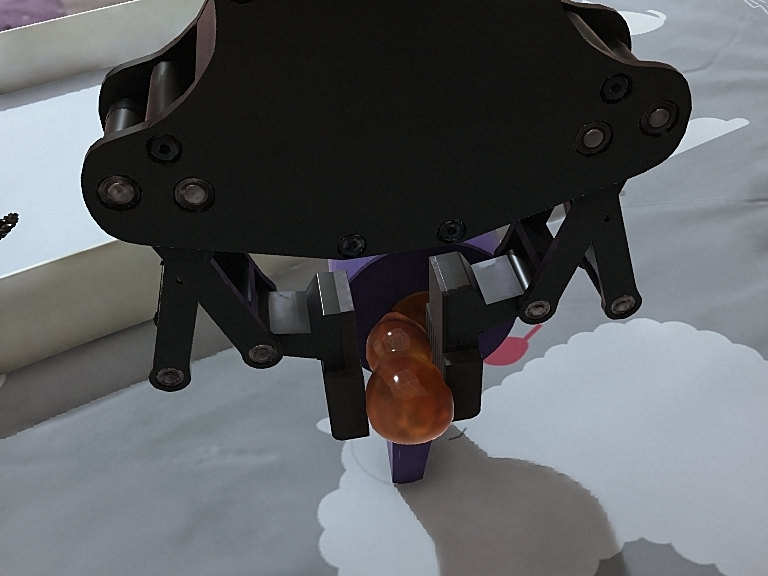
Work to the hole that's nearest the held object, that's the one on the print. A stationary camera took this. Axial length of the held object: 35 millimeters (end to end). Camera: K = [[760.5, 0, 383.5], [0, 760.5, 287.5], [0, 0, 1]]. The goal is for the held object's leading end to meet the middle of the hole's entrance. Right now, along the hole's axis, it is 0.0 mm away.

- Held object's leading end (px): x=392, y=316
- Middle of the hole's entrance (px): x=427, y=317
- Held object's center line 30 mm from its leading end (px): x=411, y=412
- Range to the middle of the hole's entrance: 17.7 cm
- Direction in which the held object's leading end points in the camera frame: [-0.12, -0.61, 0.78]
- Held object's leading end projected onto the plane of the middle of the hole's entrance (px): x=392, y=316
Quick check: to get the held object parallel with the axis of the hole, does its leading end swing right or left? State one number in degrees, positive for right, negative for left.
1
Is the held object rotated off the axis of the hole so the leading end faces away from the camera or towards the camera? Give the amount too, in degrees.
Away, 2°
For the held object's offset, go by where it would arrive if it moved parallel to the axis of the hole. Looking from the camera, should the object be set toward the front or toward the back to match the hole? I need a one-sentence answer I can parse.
It should be set toward the back.
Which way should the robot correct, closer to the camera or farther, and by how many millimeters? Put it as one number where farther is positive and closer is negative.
+2.5 mm
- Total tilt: 2°
